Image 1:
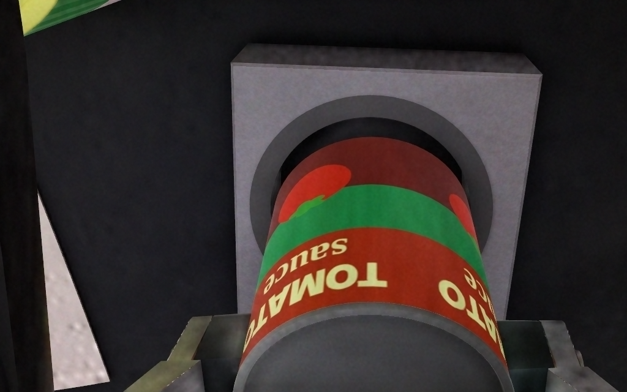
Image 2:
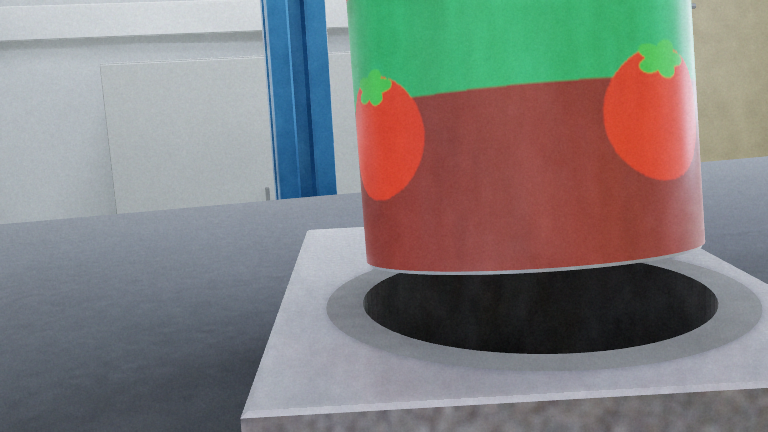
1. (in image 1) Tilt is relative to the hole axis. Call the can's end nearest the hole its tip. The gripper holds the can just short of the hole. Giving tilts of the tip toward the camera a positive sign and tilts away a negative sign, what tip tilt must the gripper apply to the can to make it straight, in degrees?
-8°
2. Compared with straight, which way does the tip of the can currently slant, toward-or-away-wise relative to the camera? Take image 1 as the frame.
Toward the camera
